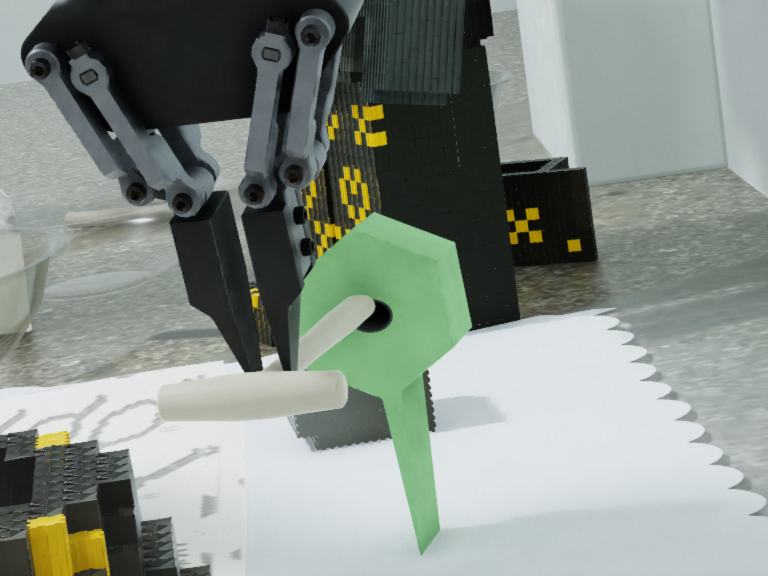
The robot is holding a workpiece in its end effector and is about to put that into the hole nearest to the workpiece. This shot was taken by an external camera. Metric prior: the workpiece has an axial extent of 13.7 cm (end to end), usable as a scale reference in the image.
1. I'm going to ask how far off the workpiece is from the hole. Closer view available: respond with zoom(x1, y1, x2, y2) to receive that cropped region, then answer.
zoom(300, 240, 420, 360)
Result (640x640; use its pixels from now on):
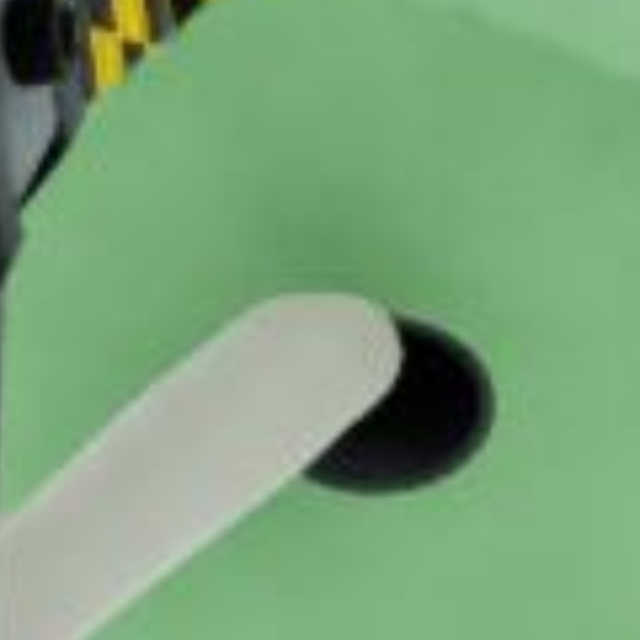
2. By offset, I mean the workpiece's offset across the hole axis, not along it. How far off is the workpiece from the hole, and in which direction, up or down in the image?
5.6 mm up
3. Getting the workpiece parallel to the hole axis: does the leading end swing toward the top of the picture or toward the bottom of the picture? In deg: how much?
1° up
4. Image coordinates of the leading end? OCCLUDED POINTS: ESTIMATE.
[333, 338]
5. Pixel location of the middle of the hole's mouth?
[374, 404]
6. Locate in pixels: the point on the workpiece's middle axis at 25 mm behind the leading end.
[234, 423]
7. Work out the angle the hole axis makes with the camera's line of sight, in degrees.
19
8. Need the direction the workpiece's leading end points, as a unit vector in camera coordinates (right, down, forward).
[0.23, -0.20, 0.95]
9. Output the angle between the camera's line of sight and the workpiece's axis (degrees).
18
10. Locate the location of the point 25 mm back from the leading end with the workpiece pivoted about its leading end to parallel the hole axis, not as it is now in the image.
[232, 428]
